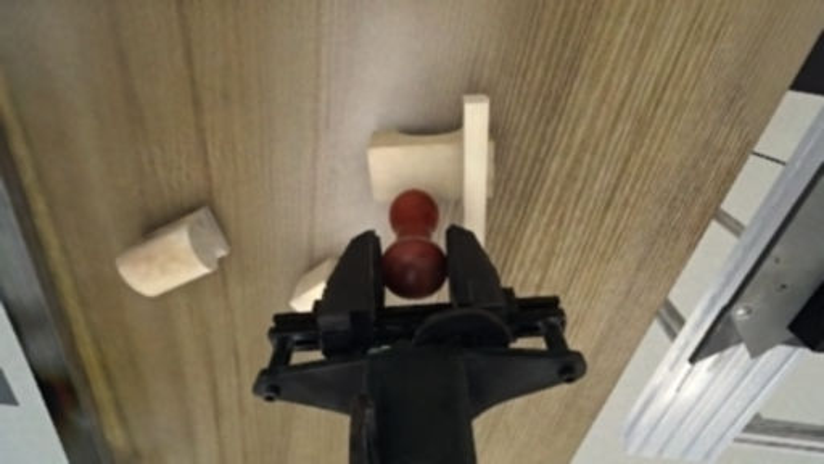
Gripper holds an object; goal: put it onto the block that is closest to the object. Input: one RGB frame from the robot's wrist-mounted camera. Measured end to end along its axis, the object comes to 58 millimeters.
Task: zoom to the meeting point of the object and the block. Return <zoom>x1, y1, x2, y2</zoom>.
<zoom>340, 60, 580, 300</zoom>
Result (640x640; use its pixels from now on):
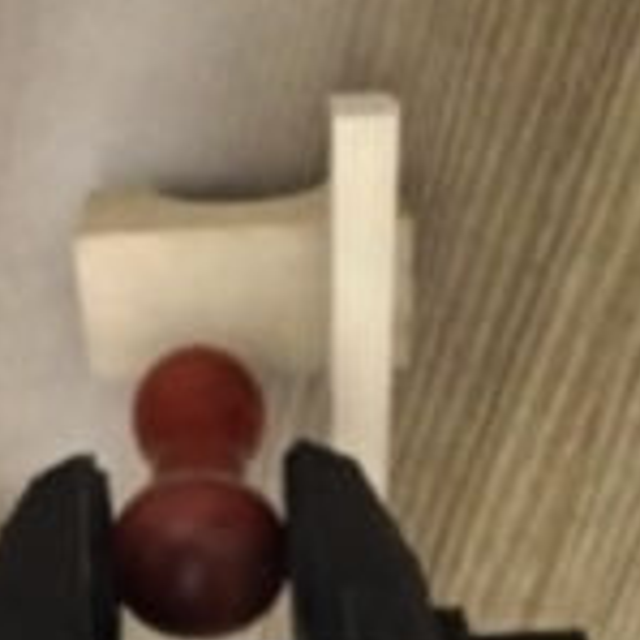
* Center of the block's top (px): (202, 306)
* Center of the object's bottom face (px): (199, 396)
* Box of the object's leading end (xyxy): [138, 342, 260, 447]
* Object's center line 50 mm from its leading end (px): (198, 567)
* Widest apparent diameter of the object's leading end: 122 px
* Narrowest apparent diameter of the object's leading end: 105 px
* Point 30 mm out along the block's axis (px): (199, 378)
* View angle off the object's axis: 31 deg
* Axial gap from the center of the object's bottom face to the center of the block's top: 5 mm
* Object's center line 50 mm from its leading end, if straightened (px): (192, 548)
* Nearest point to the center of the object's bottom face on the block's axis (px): (202, 316)
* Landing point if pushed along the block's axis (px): (199, 385)

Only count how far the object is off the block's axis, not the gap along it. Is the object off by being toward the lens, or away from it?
Away from the lens, 16 mm.

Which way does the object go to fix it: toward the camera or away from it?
Toward the camera, 16 mm.

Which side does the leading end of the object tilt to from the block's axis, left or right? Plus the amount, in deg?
Left, 1 deg

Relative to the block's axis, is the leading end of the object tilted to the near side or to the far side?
Near side
